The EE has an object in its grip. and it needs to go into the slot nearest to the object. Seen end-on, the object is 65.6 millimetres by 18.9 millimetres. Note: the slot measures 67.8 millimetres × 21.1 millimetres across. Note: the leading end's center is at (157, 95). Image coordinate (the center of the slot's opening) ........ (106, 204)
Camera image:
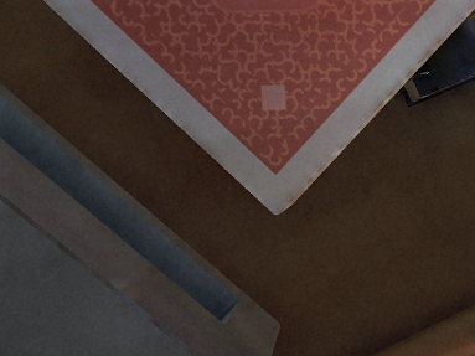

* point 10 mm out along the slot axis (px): (137, 169)
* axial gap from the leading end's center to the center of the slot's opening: 24.7 mm
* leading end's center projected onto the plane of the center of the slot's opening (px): (77, 187)
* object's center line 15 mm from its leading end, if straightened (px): (207, 37)
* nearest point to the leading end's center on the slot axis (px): (184, 116)

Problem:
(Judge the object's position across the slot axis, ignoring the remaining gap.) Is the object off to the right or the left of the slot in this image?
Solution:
The left

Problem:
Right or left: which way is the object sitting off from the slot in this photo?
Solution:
left

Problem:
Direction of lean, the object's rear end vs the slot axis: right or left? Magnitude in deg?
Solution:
0°

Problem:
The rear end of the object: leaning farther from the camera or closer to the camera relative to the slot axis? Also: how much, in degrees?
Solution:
2° closer

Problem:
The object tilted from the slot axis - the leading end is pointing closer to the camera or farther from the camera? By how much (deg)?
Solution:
2° farther

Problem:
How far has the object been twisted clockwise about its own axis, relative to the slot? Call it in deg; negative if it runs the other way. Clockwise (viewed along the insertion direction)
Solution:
3

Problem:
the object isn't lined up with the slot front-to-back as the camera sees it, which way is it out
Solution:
forward, toward the camera

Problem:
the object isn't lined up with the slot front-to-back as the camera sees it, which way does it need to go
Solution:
back, away from the camera
